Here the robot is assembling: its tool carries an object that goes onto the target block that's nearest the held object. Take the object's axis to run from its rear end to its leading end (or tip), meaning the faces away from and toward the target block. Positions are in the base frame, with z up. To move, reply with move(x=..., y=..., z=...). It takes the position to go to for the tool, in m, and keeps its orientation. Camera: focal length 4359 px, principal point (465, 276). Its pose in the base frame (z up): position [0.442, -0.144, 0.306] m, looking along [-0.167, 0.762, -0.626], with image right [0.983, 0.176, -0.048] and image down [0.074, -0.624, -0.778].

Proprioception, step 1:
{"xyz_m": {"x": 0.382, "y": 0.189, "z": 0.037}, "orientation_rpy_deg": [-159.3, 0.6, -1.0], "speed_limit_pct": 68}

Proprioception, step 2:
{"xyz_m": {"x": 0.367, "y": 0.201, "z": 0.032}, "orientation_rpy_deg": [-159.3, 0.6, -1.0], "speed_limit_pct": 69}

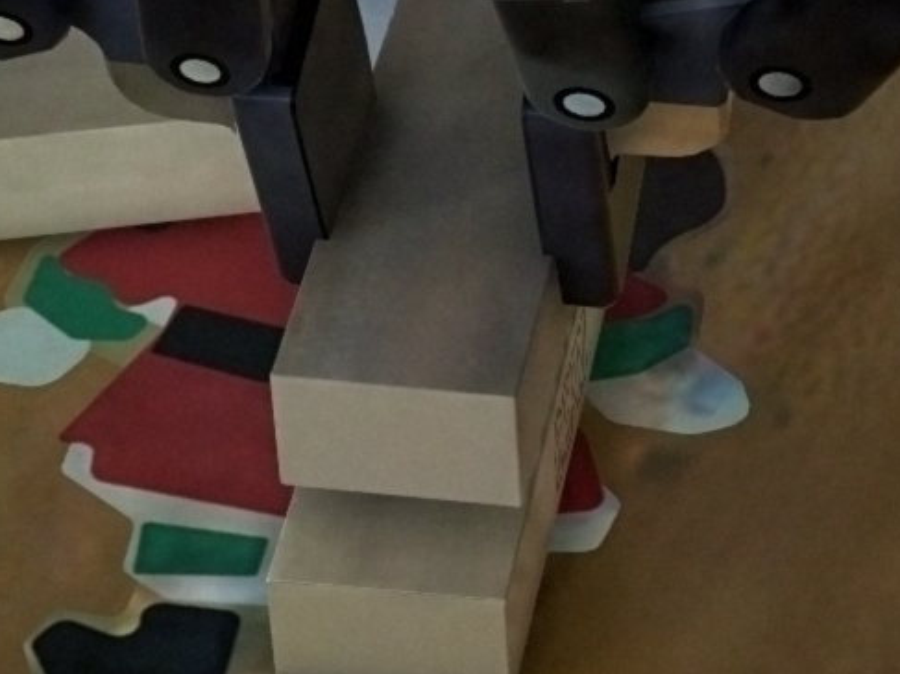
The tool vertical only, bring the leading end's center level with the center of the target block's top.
move(x=0.367, y=0.201, z=0.021)
